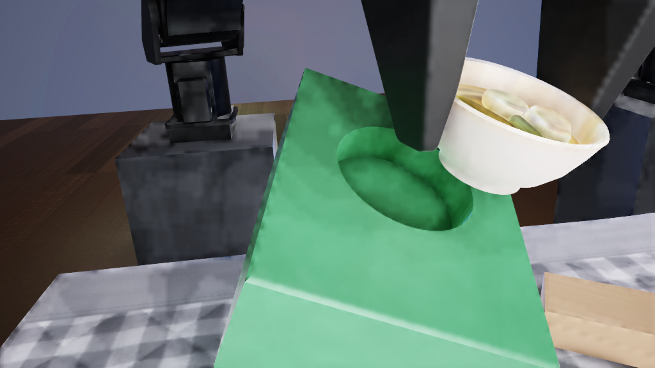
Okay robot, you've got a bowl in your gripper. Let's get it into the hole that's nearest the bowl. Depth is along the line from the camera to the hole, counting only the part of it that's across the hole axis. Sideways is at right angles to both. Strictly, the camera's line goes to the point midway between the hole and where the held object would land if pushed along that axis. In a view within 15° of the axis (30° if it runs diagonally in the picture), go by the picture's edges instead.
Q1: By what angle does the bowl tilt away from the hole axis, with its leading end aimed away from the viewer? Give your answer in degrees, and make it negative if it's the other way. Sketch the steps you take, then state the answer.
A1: Leading end at [479, 168]
20 mm back along its center line: [516, 96]
If it were straight, that would be at [525, 103]
The difference has a component of 2.7 px away from the viewer
At about 1.68 px/mm, that's 2.7 / 1.68 = 1.6 mm
Its rear end leans asin(1.6 / 20) = 5° that way, so its leading end points toward the viewer
Final answer: -5
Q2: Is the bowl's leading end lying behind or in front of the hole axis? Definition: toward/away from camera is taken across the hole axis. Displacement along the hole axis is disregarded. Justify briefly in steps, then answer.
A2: Leading end at [479, 168], hole at [406, 173]
Gap along the axis ≈ 14.6 mm
Pushed straight in, it lands at [450, 207]
Its miss has a component of 4.9 px toward the viewer
Scale that way ≈ 2.09 px/mm
Offset = 4.9 / 2.09 = 2.3 mm
Final answer: in front
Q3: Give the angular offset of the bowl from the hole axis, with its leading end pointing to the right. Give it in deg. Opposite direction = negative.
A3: 7
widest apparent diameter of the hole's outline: 150 px
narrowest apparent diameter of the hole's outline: 84 px
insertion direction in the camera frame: [-0.32, 0.70, 0.64]
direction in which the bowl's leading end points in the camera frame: [-0.26, 0.80, 0.55]
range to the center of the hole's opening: 13.7 cm
